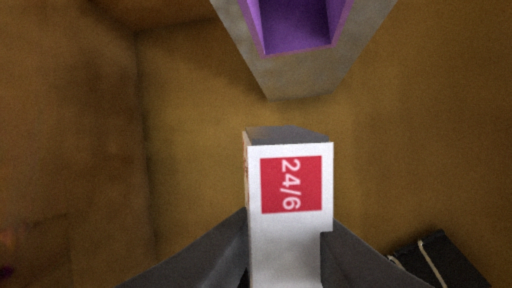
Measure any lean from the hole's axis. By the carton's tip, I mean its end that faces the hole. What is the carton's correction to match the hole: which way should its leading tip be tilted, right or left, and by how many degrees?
Left, 6 degrees

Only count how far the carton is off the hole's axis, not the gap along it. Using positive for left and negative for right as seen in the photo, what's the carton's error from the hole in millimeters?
+7 mm

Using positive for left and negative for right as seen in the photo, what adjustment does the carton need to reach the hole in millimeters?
-7 mm

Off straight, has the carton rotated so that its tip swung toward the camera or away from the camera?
Toward the camera

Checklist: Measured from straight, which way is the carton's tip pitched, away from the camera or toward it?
The tip is pitched 8° toward the camera.

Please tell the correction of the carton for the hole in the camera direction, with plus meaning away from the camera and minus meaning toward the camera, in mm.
-4 mm

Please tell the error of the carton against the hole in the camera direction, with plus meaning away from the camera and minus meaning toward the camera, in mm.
+4 mm
